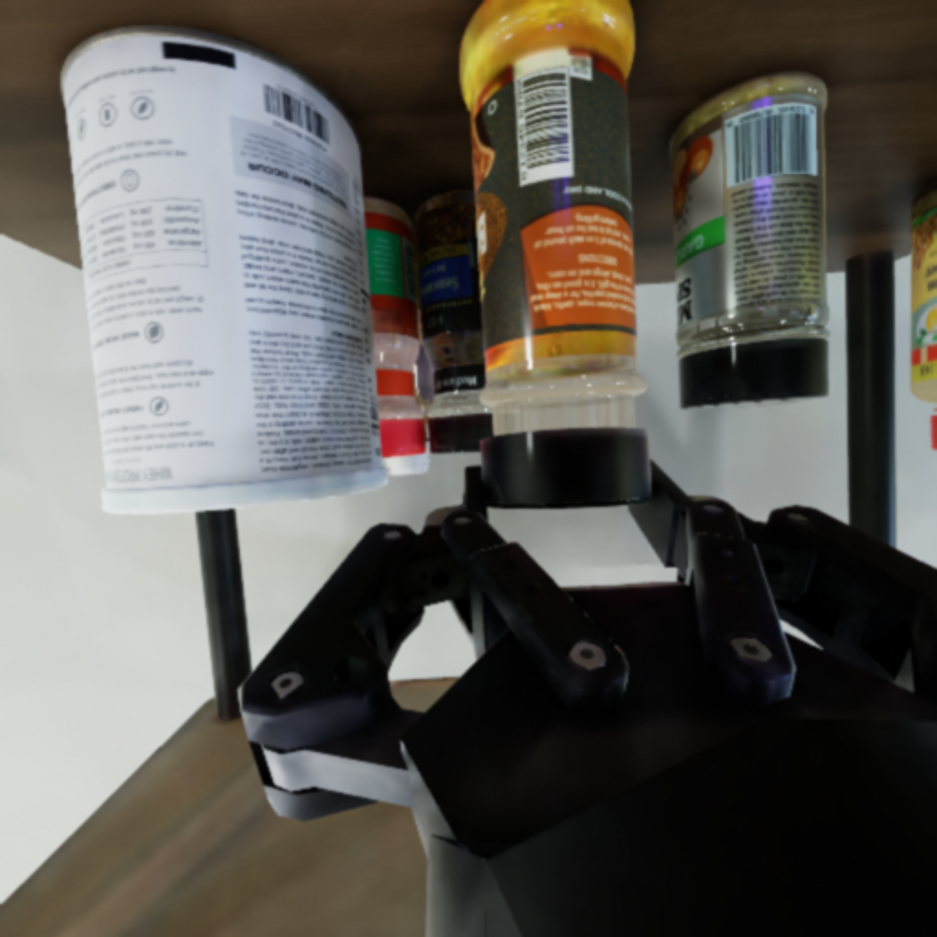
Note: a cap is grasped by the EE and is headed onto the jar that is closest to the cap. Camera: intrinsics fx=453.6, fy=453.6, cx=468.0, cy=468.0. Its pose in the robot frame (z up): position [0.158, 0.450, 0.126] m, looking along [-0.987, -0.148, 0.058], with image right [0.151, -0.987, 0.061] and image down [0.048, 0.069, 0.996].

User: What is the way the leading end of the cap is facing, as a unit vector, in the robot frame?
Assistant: [-0.08, -0.03, -1.00]

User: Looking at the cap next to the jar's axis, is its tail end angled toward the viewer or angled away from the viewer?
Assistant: toward

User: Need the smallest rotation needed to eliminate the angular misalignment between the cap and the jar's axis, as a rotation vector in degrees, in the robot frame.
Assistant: [2, -5, 0]

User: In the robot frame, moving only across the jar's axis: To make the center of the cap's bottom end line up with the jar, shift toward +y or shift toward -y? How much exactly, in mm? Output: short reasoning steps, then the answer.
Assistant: Move to the right ≈ 0.3 mm, along [0.35, -0.94, 0.00]
Move away from the viewer ≈ 0.3 mm, along [-0.94, -0.35, 0.00]
y: 0.3 × -0.94 + 0.3 × -0.35 = -0.4 mm
So: -y, 0.4 mm

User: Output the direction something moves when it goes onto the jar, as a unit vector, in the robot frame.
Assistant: [0.00, 0.00, -1.00]

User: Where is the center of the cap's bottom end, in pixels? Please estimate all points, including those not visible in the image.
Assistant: (561, 437)

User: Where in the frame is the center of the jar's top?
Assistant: (560, 403)

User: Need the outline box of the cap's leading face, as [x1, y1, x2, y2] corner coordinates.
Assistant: [480, 426, 648, 444]

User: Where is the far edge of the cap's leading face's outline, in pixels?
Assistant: (561, 443)

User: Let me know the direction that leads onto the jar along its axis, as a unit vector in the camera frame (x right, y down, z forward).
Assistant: [-0.06, -1.00, -0.06]

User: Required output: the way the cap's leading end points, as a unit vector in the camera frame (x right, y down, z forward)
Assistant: [-0.04, -1.00, 0.03]

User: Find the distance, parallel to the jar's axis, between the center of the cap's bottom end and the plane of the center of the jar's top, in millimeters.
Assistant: 11.4 mm

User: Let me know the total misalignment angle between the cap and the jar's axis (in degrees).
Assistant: 5°
